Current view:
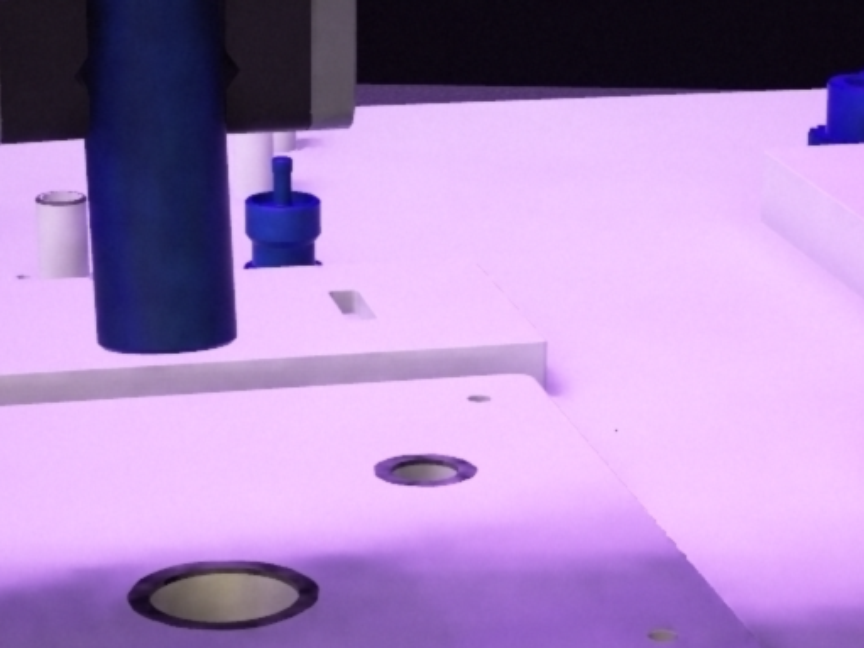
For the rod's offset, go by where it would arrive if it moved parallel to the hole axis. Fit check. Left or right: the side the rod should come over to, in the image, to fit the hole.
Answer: Right
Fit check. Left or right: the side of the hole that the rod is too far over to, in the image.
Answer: Left
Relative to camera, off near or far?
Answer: Far
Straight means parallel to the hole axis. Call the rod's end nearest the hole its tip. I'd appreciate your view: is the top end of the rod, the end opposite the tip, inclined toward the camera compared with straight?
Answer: No
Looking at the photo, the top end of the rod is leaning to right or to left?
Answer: left
